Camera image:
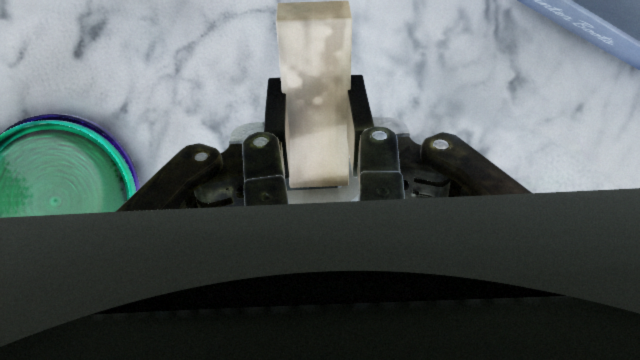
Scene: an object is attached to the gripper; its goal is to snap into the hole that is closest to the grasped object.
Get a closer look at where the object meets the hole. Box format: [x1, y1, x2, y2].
[210, 0, 480, 270]
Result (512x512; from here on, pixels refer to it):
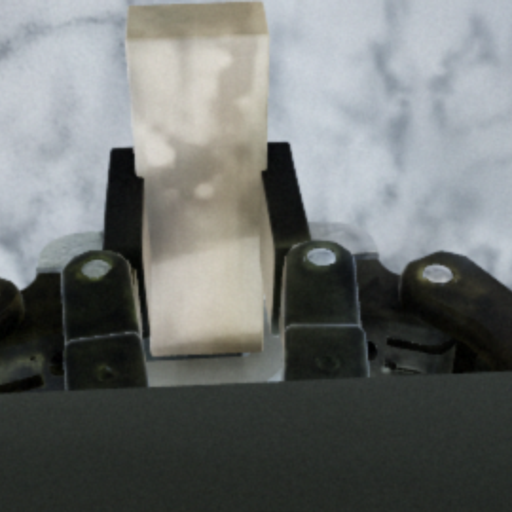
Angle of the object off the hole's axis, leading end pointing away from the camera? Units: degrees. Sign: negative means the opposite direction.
5
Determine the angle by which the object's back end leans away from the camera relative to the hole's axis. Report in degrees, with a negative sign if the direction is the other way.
-5
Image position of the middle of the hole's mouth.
[188, 337]
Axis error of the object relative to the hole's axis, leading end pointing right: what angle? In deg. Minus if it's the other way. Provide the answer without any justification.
0
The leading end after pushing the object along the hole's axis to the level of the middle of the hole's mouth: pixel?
[206, 338]
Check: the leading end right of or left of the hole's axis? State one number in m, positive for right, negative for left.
0.0040
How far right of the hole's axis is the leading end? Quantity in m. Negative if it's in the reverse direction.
0.0040
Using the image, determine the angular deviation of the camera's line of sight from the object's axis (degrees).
48
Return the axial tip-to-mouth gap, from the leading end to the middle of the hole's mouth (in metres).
0.0012
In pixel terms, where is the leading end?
[206, 333]
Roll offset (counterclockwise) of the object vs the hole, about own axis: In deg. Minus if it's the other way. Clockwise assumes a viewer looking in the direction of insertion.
-2
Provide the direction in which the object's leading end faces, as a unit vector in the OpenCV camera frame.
[0.02, 0.74, 0.67]
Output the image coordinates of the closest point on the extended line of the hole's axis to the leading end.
[188, 333]
